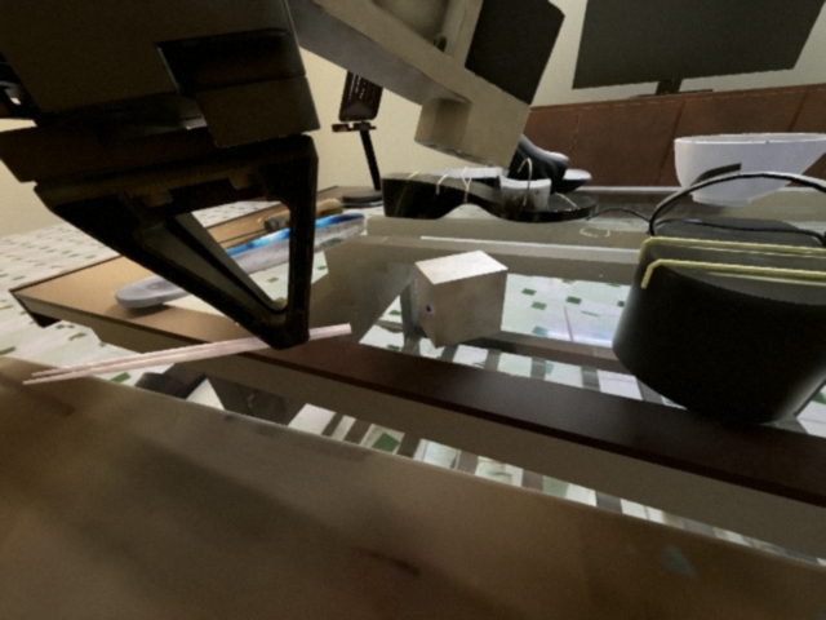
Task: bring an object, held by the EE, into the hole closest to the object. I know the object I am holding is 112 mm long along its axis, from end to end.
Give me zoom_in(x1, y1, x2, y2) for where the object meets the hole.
zoom_in(290, 250, 440, 400)
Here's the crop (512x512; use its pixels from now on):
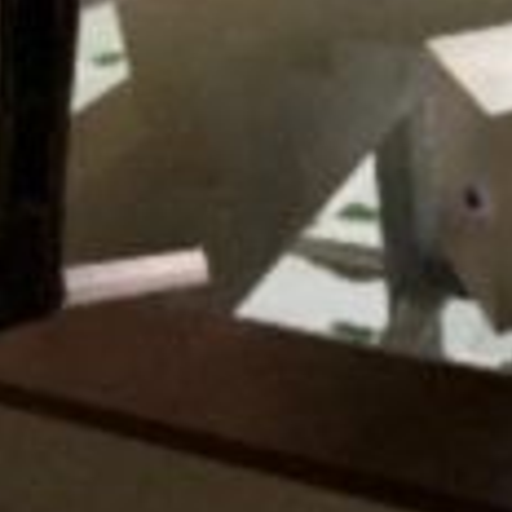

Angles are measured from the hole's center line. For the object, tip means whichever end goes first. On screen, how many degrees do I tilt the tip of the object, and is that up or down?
4°, up

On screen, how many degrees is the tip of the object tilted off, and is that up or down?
4°, down
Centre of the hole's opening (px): (474, 205)
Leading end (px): (205, 265)
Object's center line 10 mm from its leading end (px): (128, 277)
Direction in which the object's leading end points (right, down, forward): [0.95, -0.14, 0.28]
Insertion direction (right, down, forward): [0.95, -0.21, 0.24]
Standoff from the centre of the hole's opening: 37.4 mm
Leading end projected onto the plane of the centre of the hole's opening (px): (468, 205)
